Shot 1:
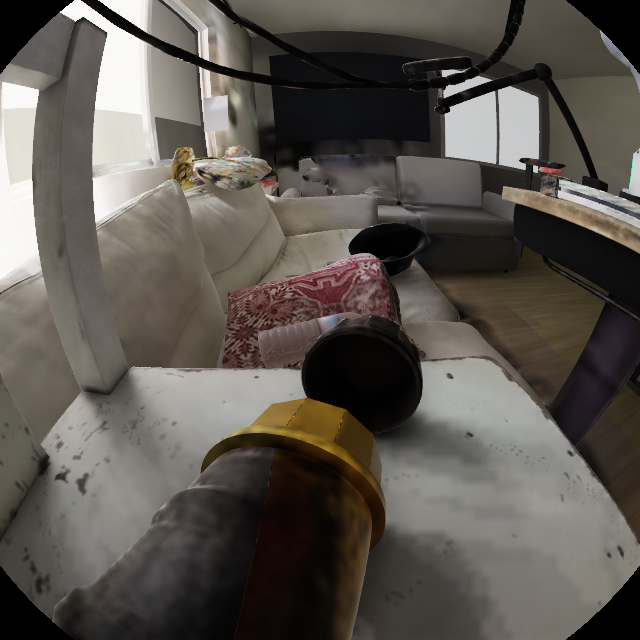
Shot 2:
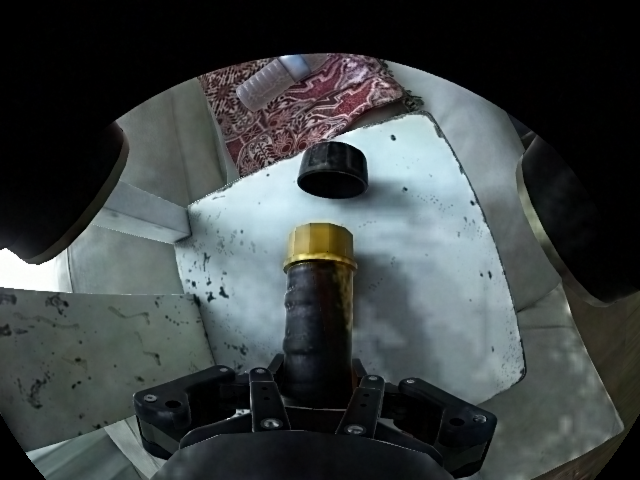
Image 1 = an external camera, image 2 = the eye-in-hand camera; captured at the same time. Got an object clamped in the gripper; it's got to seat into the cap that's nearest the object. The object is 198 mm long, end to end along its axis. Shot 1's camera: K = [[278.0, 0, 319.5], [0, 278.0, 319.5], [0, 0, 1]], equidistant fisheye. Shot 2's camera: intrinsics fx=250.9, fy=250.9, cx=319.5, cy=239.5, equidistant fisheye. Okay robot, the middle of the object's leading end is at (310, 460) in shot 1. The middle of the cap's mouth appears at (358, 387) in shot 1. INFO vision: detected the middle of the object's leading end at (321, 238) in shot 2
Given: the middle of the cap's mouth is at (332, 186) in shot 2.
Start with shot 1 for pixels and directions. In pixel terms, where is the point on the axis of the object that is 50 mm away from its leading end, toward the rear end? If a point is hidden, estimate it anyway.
(246, 588)

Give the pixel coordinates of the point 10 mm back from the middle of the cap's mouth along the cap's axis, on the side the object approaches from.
(352, 401)

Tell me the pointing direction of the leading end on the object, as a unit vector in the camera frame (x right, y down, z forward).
[0.22, -0.12, 0.97]

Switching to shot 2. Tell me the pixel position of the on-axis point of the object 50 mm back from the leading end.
(319, 307)

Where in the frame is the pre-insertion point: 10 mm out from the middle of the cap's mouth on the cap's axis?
(331, 199)

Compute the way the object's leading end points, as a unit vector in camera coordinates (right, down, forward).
[0.02, -0.90, 0.43]

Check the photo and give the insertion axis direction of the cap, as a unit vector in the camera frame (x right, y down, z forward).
[0.09, -0.98, 0.20]

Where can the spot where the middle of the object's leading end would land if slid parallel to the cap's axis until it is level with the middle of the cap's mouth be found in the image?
(325, 190)

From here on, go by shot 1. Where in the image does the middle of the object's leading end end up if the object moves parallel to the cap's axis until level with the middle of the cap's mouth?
(342, 398)

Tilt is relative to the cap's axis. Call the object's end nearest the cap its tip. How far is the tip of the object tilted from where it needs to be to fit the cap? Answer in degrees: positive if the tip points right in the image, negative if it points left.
-2°

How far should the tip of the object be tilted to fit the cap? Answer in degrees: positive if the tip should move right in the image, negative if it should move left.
+2°

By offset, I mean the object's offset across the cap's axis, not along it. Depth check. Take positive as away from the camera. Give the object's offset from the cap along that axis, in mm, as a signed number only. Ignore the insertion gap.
+9

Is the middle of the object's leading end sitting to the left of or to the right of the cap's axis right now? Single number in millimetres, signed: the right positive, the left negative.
-4

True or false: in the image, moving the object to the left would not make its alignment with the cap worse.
False

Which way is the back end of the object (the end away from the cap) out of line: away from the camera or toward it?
Toward it

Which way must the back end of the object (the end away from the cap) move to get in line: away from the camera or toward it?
Away from the camera
